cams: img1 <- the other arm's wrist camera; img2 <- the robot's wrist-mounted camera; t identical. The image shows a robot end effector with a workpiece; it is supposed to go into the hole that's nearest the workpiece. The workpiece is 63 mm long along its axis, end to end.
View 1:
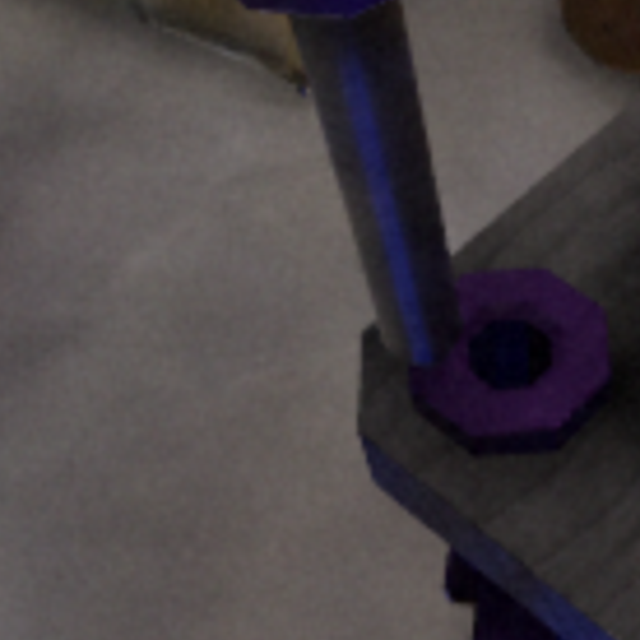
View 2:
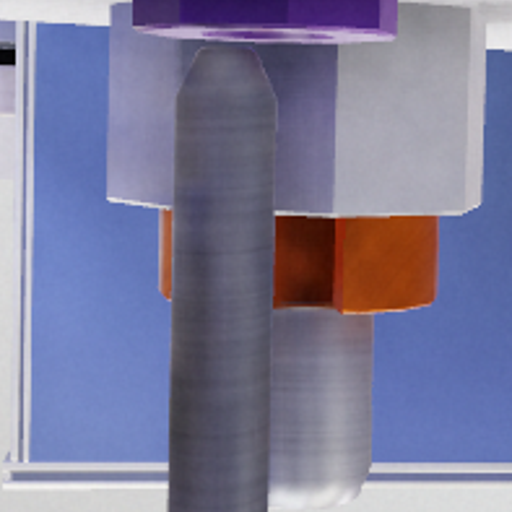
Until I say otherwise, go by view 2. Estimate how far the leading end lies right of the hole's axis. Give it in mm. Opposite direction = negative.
-2.7
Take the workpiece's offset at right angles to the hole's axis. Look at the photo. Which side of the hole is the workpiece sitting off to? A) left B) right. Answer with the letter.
A
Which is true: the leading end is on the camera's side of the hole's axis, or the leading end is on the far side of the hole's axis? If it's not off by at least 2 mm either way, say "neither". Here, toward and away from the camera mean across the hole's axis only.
camera's side
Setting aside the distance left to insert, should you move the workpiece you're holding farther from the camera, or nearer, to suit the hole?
Farther
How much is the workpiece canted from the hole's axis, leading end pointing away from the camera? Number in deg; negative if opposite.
1.3
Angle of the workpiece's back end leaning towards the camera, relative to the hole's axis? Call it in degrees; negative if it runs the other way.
1.3
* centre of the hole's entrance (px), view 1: [509, 346]
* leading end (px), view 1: [427, 351]
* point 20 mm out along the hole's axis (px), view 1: [493, 194]
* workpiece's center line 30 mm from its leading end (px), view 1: [365, 93]
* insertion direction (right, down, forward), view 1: [0.00, 0.50, 0.87]
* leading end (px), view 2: [227, 47]
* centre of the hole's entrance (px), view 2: [266, 35]
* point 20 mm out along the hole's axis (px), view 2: [260, 308]
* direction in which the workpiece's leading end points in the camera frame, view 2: [0.02, -1.00, -0.04]
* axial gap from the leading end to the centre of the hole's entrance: 1.2 mm
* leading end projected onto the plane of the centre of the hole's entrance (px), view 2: [227, 29]
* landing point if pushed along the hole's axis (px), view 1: [429, 359]
